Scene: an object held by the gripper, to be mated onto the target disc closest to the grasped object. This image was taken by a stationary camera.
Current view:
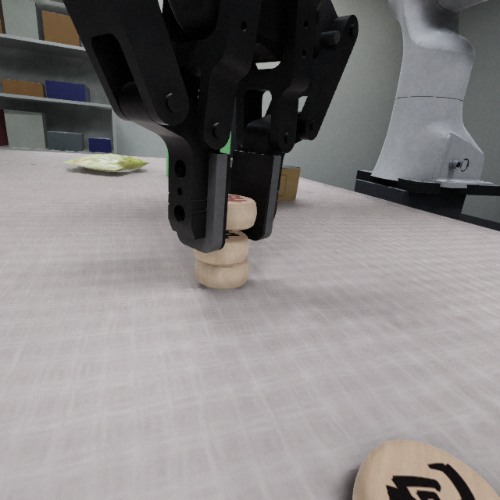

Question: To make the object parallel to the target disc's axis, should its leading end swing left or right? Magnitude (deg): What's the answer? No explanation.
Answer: right, 1°
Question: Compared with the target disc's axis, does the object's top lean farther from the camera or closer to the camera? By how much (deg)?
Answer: closer, 1°
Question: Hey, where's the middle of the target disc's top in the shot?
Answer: (221, 233)
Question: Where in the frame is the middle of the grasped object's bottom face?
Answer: (226, 223)
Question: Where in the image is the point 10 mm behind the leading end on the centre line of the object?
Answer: (228, 200)
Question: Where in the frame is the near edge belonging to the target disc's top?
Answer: (221, 241)
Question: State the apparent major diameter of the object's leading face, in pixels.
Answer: 55 px
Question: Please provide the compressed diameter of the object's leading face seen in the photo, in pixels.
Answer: 15 px
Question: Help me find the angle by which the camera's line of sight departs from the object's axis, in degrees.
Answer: 75°
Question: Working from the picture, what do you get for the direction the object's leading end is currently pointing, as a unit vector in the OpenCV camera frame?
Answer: [-0.09, 0.94, 0.34]
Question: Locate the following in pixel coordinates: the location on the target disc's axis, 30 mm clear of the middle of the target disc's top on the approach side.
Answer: (225, 163)
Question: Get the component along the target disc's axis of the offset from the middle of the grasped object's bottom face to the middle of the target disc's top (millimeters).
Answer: 5.3 mm
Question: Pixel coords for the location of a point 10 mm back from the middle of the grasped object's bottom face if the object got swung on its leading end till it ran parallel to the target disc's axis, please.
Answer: (228, 200)
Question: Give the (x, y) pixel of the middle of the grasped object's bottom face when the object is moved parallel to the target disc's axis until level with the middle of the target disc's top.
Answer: (226, 235)
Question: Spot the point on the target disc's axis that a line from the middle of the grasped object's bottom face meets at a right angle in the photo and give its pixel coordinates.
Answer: (222, 222)
